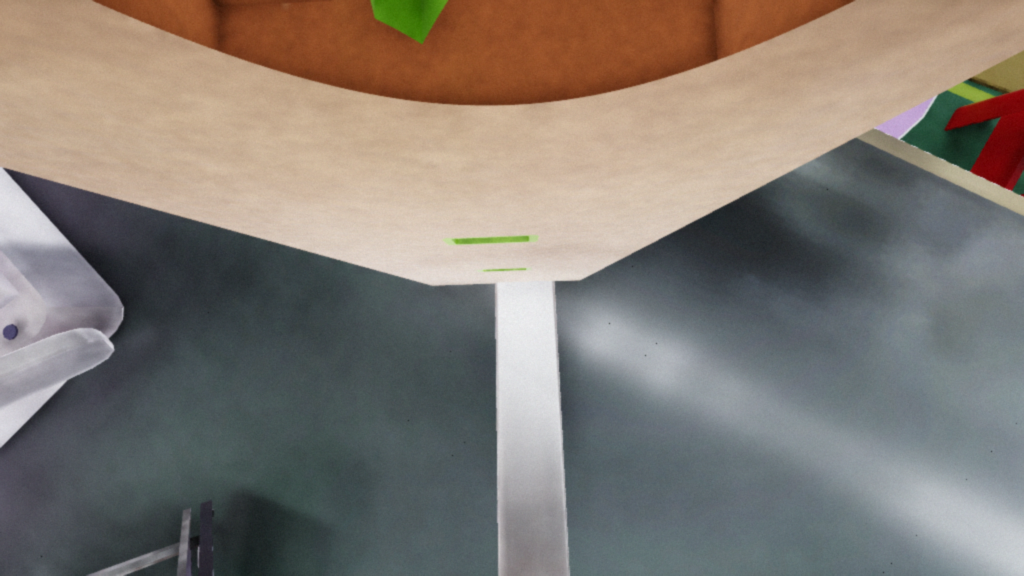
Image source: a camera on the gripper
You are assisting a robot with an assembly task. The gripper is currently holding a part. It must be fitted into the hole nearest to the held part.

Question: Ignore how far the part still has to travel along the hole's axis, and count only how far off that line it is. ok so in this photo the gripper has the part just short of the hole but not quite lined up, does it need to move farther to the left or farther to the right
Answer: farther to the left

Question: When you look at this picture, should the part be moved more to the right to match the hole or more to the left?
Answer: left

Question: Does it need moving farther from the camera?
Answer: No.

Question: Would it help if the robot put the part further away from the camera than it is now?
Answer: No

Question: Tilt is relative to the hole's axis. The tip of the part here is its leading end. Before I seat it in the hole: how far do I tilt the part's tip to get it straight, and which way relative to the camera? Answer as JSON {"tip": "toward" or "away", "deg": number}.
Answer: {"tip": "toward", "deg": 3}

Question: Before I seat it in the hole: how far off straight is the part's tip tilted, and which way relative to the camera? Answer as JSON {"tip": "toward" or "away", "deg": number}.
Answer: {"tip": "away", "deg": 3}

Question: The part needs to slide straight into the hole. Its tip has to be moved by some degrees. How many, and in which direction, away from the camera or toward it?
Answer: 3 degrees, toward the camera.
